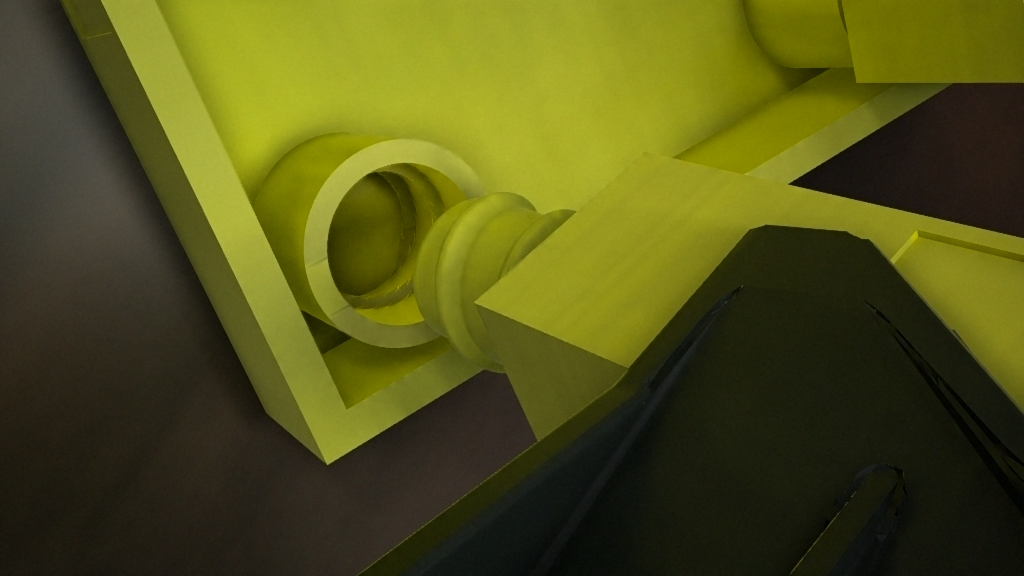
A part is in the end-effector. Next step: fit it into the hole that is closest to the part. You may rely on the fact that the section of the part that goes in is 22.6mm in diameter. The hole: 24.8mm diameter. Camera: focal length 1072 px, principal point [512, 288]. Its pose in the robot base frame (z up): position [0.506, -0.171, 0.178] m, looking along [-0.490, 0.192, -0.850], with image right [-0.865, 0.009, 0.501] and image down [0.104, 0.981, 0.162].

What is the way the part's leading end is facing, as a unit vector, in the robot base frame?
[0.20, -0.13, -0.97]

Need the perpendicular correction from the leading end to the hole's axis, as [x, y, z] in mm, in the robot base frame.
[2.4, -1.3, 0.0]

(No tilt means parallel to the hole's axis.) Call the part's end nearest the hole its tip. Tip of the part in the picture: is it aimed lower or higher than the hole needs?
higher

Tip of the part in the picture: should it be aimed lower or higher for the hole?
lower

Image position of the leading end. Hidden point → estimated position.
[470, 267]

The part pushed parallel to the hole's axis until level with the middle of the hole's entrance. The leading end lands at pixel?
[419, 252]

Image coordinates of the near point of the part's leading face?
[414, 251]

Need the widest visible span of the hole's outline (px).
164 px

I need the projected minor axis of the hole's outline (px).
148 px

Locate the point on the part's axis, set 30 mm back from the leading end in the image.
[627, 329]

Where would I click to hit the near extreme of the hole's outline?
[330, 221]

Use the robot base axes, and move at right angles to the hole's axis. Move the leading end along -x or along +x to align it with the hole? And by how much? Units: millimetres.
+x, 2.4 mm

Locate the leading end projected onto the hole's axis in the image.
[454, 260]

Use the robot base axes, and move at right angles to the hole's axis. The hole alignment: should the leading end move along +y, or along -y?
-y

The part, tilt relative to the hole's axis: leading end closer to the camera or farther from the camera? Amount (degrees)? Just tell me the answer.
closer, 13.3 degrees

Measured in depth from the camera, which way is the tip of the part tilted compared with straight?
Toward the camera

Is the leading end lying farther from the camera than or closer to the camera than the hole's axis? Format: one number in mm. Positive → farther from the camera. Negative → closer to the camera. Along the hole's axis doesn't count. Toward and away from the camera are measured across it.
2.8

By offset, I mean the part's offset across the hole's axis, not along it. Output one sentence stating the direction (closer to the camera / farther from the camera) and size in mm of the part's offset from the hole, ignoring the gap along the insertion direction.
The part is 2.8 mm farther from the camera.

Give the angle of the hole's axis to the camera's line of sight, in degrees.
25.6 degrees

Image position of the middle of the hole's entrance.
[404, 244]
